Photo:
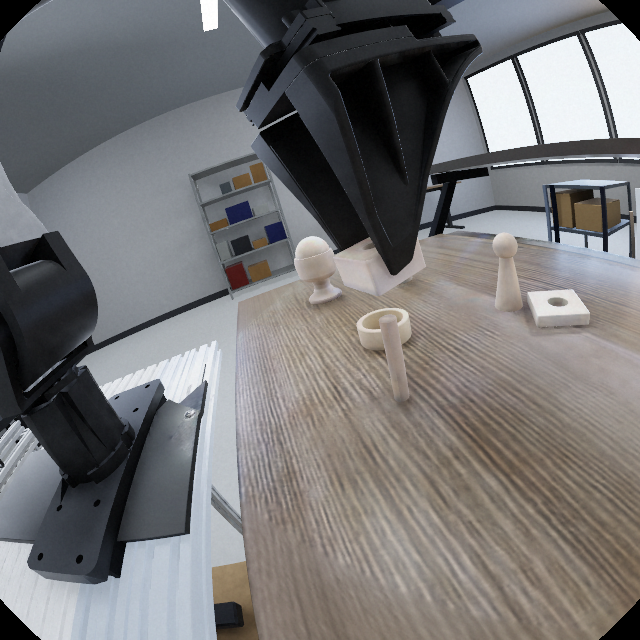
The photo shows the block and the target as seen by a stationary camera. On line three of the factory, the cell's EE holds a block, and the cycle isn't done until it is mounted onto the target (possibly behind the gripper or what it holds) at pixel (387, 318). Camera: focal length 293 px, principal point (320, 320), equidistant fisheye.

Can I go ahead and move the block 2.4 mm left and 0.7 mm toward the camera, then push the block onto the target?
Not yet. Tilt the block's rear end 6° right and 5° away from the camera, pivoting on its lower end. Then make that move, and slide it straight on.
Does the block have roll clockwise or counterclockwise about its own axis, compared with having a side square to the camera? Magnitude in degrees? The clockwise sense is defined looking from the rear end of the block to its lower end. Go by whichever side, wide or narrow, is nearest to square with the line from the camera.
Counterclockwise, 32°
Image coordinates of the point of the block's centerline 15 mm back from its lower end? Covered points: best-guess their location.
(372, 246)
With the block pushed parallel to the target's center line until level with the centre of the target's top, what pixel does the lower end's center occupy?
(392, 316)
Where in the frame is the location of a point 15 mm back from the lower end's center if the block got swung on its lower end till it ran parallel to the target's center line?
(375, 244)
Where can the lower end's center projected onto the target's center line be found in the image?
(378, 277)
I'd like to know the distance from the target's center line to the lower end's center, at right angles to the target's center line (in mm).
2.5 mm
